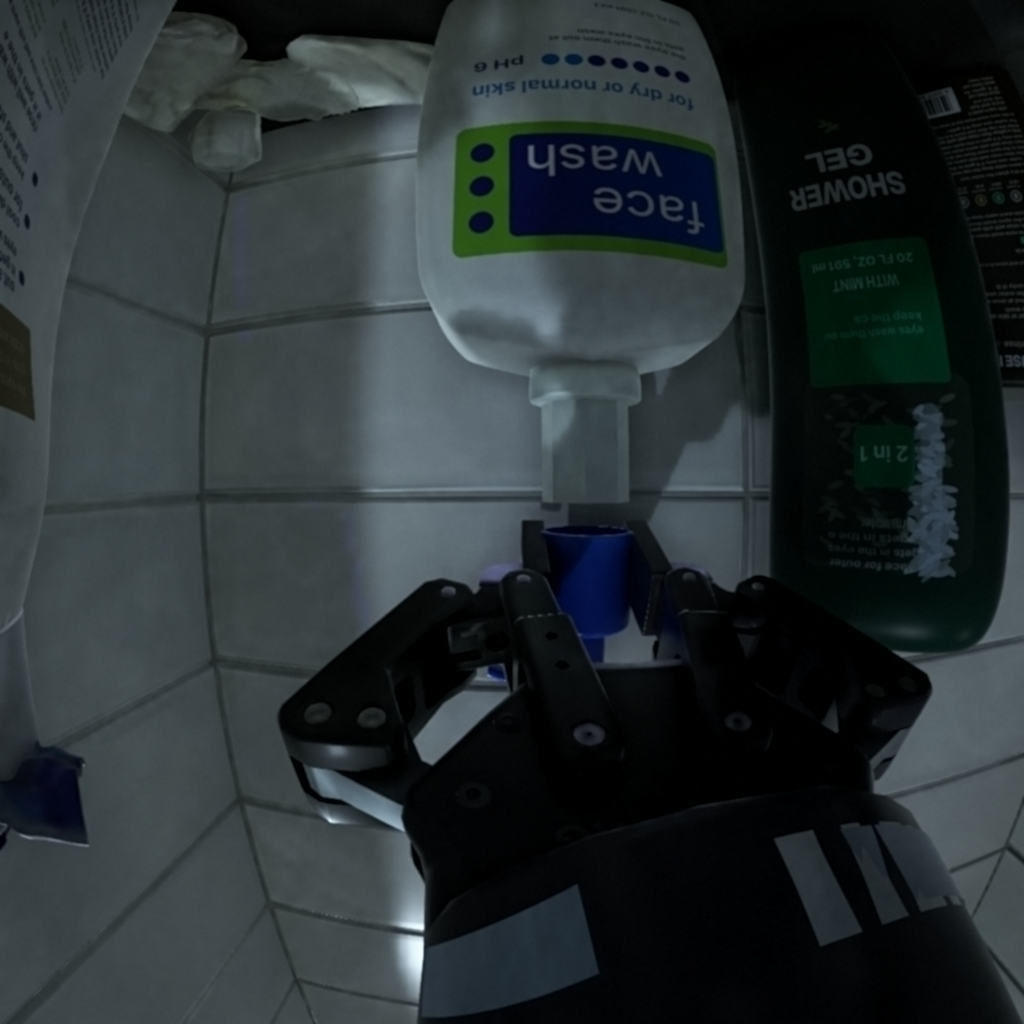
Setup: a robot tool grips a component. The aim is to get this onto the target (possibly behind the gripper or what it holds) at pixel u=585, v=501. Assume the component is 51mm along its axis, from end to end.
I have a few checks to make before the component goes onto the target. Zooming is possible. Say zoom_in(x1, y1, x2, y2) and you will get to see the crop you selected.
zoom_in(470, 460, 690, 680)
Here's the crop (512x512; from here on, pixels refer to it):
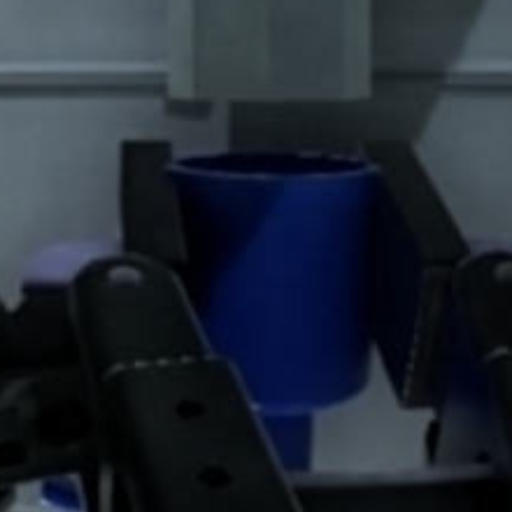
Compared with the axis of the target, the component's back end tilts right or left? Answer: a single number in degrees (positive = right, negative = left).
-1
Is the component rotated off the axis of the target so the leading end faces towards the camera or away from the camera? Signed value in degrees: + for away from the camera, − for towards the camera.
-2
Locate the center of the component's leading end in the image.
[271, 163]
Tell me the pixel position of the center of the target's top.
[269, 97]
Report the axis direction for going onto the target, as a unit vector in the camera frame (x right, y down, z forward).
[-0.01, -1.00, -0.05]
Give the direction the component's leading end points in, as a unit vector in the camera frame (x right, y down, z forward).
[0.00, -1.00, -0.08]
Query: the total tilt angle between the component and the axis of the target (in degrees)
2°
